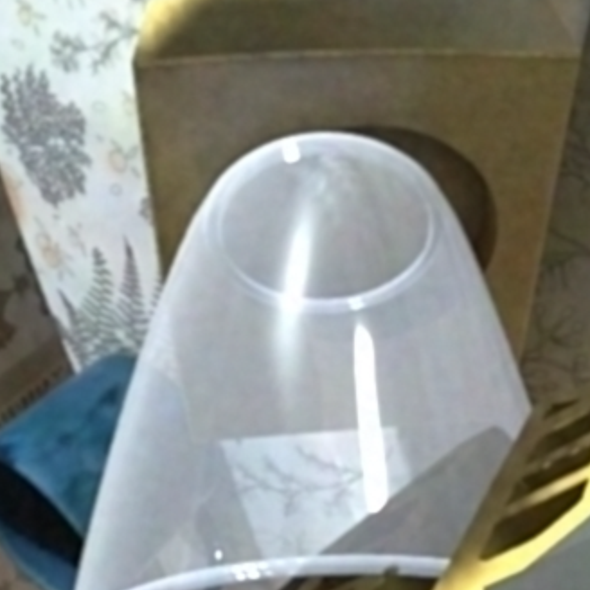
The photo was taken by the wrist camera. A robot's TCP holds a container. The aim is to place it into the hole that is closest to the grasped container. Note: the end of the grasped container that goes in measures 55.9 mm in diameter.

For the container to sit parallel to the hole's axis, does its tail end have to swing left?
No
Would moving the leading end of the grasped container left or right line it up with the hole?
Right
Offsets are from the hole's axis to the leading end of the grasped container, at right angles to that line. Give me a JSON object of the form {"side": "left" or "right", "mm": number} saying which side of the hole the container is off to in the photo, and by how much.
{"side": "left", "mm": 7.5}
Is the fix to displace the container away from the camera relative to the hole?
Yes
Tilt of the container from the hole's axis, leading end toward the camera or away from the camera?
Toward
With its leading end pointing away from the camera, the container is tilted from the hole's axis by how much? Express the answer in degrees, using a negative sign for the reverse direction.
-6
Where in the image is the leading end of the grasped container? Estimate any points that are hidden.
(324, 226)
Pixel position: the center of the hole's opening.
(363, 242)
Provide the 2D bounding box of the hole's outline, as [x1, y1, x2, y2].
[225, 124, 497, 341]
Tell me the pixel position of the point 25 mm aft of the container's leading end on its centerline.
(324, 318)
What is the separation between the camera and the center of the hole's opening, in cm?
19.8 cm
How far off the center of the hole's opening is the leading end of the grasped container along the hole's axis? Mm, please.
4.2 mm
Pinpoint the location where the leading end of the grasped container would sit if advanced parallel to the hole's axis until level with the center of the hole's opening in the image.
(323, 214)
